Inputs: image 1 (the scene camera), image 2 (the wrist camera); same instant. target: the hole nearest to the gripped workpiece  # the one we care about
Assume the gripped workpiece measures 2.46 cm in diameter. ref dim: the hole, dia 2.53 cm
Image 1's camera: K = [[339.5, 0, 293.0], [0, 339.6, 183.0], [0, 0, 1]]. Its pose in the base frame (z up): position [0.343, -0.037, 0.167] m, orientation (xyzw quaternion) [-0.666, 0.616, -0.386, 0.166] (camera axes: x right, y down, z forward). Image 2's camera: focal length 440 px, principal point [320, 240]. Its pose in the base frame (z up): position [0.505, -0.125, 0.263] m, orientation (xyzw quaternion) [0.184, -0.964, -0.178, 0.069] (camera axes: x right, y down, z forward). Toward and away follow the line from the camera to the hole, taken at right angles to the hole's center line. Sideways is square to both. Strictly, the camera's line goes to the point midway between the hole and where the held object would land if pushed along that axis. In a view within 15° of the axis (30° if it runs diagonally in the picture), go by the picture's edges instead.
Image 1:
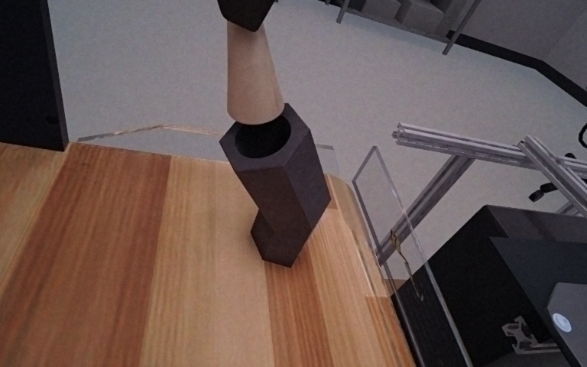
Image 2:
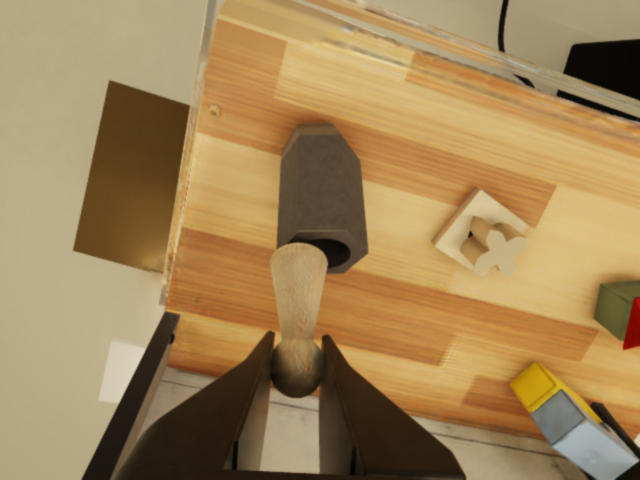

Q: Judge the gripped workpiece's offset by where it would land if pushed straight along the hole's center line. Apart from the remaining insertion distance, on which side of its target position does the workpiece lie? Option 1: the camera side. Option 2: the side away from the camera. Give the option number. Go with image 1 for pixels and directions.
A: 2
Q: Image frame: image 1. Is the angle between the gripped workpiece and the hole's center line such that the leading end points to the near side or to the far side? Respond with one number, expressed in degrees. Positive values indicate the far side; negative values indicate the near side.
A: -1
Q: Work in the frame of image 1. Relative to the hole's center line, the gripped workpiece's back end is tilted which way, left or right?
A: Right
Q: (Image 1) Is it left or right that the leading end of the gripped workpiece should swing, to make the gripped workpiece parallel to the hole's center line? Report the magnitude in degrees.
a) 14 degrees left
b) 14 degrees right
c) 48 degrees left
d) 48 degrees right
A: b
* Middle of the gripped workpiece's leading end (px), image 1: [256, 107]
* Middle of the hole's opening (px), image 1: [262, 134]
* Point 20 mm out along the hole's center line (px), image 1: [245, 99]
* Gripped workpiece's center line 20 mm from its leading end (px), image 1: [250, 64]
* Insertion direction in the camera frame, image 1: [0.25, 0.55, 0.80]
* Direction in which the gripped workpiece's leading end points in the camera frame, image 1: [0.02, 0.65, 0.76]
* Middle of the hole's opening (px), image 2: [322, 254]
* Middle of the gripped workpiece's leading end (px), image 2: [299, 262]
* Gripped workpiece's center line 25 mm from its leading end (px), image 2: [298, 308]
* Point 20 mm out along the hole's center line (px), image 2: [323, 294]
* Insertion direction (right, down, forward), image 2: [-0.01, -0.83, 0.56]
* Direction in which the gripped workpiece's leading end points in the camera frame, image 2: [-0.02, -0.67, 0.74]
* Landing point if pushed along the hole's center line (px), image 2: [299, 250]
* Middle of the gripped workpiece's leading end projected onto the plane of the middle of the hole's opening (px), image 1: [260, 117]
